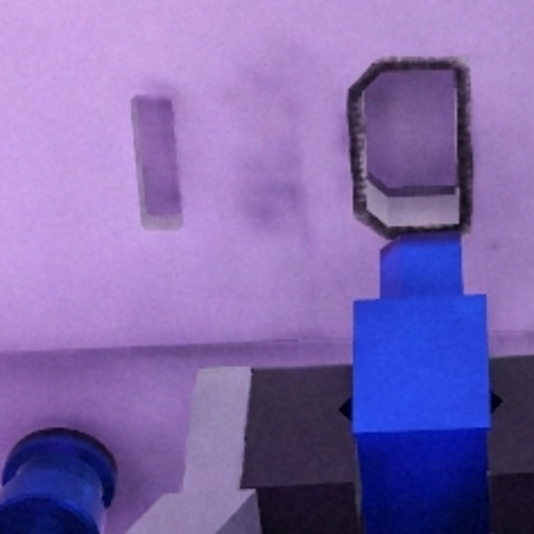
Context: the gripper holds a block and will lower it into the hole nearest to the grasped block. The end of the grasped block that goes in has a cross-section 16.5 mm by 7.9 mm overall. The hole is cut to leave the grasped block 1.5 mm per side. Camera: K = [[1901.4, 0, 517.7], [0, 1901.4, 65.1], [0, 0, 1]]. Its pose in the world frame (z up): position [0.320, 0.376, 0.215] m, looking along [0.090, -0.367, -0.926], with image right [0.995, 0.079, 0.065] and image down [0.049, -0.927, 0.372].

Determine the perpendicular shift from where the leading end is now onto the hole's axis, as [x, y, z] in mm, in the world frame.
[-0.7, 0.1, 0.0]
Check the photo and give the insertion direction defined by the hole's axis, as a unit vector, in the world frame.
[0.00, 0.00, -1.00]
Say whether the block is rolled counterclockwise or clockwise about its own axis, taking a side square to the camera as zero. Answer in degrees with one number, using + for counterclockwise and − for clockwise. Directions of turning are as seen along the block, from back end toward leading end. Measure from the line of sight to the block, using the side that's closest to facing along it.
1.1
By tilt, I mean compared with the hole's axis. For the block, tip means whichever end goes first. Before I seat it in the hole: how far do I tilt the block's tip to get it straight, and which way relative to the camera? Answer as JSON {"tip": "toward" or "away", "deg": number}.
{"tip": "away", "deg": 18.5}
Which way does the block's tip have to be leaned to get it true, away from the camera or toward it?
Away
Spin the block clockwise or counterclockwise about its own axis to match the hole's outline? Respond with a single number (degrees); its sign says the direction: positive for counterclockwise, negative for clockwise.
-0.8
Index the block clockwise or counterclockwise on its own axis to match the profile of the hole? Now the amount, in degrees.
0.8 degrees clockwise
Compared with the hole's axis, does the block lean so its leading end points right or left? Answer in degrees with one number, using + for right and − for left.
0.6
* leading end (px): (422, 290)
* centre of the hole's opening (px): (410, 151)
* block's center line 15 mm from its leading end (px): (425, 409)
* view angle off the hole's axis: 24.4 degrees
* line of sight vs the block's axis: 47.1 degrees
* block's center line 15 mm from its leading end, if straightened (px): (425, 369)
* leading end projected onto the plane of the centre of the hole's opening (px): (417, 152)
